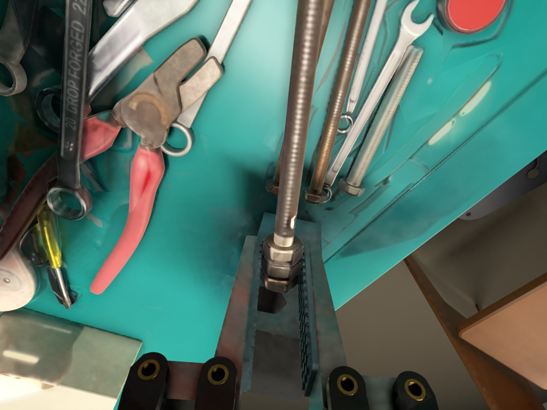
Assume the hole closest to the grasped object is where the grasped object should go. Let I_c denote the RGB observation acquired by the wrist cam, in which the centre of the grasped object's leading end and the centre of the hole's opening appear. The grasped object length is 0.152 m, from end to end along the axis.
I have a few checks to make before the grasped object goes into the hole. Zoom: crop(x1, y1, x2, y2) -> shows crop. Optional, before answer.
crop(140, 120, 400, 380)
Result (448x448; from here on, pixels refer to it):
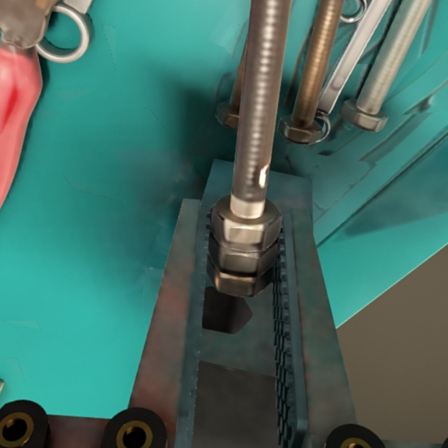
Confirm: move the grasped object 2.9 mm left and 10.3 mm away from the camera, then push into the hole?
No. Tilt the grasped object's rear end 6 degrees right and 3 degrees towards the camera, pivoting on its leading end. Then make that move, and guide it straight in.
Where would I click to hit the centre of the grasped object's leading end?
[238, 277]
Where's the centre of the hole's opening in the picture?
[221, 309]
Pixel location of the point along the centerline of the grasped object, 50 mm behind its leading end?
[258, 113]
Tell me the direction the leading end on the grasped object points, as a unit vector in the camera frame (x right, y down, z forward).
[-0.09, 0.89, 0.44]
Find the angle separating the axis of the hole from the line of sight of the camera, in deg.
44 degrees
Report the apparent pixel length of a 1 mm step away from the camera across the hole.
2.3
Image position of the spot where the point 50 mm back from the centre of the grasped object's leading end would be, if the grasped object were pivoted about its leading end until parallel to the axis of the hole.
[277, 122]
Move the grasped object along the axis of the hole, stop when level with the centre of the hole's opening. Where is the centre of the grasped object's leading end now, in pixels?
[224, 336]
